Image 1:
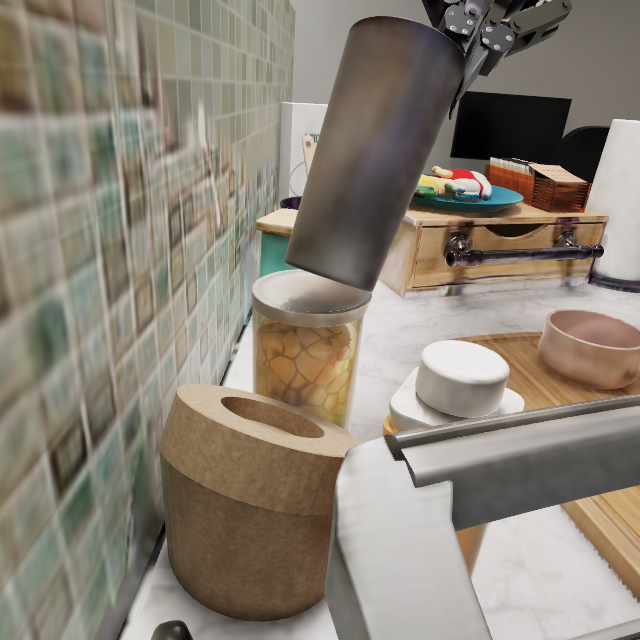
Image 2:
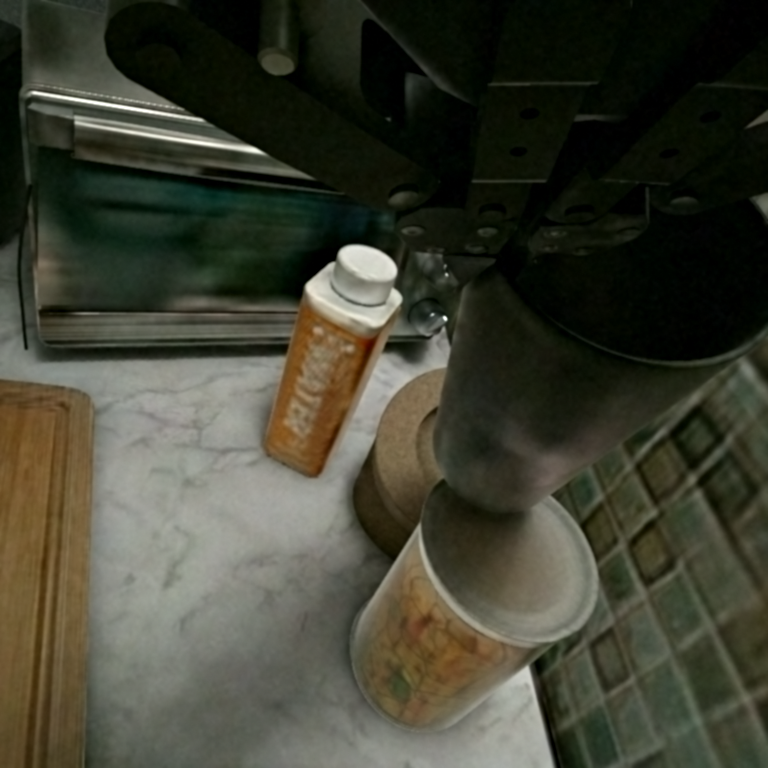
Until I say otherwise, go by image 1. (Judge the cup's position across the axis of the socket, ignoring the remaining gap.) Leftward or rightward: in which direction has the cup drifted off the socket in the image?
Rightward

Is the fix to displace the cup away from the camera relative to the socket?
No

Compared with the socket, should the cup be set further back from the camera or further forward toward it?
Further forward

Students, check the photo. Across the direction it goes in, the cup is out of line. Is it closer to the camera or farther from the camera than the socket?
Farther

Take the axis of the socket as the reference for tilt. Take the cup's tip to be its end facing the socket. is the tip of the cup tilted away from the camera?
yes
